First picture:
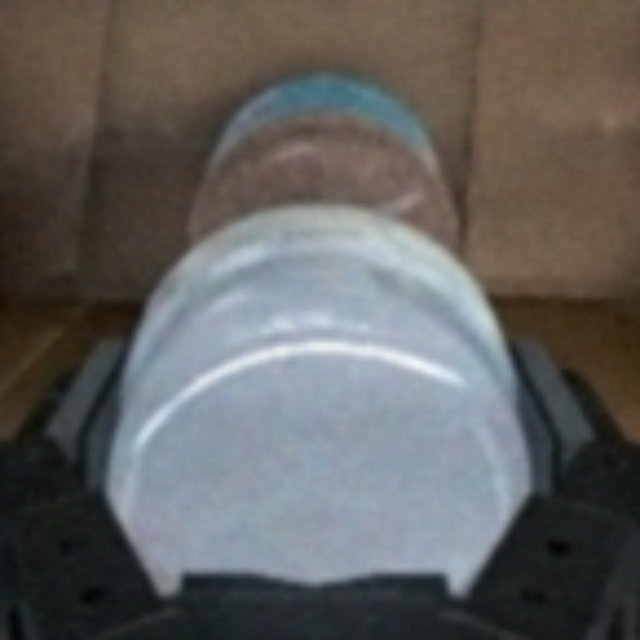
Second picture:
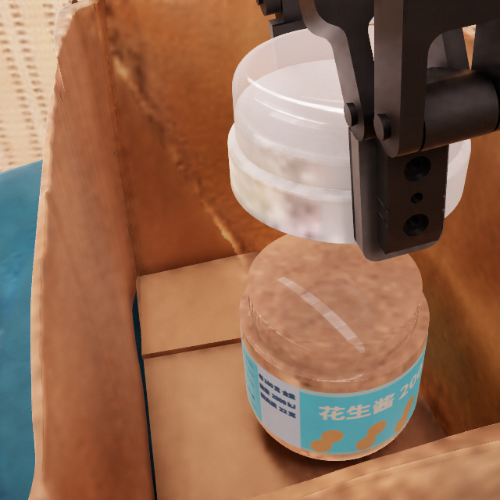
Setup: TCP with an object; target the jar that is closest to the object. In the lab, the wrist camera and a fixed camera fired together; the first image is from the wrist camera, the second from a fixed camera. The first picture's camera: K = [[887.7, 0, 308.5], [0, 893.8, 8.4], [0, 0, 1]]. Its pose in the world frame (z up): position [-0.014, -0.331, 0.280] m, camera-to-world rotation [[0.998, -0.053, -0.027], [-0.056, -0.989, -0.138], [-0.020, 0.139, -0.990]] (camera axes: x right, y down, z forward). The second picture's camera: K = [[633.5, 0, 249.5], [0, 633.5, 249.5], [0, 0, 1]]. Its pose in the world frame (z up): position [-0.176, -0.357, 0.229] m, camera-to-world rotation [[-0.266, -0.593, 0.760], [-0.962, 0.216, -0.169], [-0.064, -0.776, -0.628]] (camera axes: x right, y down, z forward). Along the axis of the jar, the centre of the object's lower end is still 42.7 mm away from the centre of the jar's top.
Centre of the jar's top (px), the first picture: [322, 271]
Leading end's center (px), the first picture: [318, 380]
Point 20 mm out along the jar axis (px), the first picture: [322, 311]
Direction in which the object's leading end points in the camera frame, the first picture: [0.01, -0.16, 0.99]
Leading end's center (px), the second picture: [344, 174]
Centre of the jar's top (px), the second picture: [333, 277]
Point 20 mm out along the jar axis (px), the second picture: [334, 233]
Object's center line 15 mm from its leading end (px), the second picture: [346, 131]
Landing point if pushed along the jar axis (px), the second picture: [340, 277]
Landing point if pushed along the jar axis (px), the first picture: [320, 281]
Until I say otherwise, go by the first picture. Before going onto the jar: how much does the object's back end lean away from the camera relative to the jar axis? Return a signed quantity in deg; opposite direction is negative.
1.2
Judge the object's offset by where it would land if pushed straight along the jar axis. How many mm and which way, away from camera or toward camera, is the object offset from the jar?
3 mm away from the camera.
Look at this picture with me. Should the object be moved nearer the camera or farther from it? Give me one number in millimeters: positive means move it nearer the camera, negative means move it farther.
+3 mm
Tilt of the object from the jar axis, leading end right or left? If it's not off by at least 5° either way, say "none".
none
